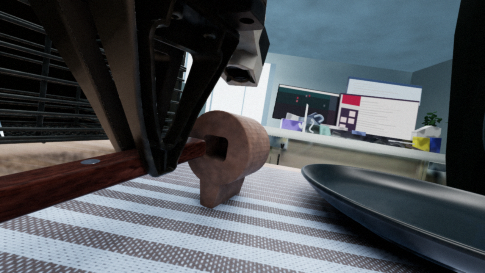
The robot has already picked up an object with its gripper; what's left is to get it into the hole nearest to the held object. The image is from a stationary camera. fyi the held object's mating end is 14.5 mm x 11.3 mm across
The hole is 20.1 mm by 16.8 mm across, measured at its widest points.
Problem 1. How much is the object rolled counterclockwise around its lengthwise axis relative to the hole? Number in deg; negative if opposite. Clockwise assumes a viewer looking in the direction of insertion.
1
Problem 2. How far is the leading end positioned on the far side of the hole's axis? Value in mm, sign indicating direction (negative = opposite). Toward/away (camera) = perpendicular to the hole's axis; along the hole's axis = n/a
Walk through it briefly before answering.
Leading end at (197, 146), hole at (214, 147)
Gap along the axis ≈ 10.5 mm
Pushed straight in, it lands at (207, 145)
Its miss has a component of 7.0 px farther from the camera
Scale that way ≈ 1.21 px/mm
Offset = 7.0 / 1.21 = 5.8 mm
Answer: 5.8
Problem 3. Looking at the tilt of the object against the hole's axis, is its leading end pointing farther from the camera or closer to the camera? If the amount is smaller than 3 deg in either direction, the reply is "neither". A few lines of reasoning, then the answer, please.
Leading end at (197, 146)
50 mm back along its center line: (124, 166)
If it were straight, that would be at (124, 150)
The difference has a component of 2.1 px farther from the camera
At about 1.55 px/mm, that's 2.1 / 1.55 = 1.4 mm
Its rear end leans asin(1.4 / 50) = 2° that way, so its leading end points closer to the camera
Answer: neither
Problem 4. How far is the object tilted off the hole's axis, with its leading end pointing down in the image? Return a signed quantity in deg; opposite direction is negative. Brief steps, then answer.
Leading end at (197, 146)
50 mm back along its center line: (124, 166)
If it were straight, that would be at (124, 150)
The difference has a component of 15.8 px down in the image
At about 2.36 px/mm, that's 15.8 / 2.36 = 6.7 mm
Its rear end leans asin(6.7 / 50) = 8° that way, so its leading end points up in the image
Answer: -8
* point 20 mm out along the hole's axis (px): (196, 149)
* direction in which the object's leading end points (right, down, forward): [0.43, -0.13, 0.89]
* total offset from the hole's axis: 6.1 mm
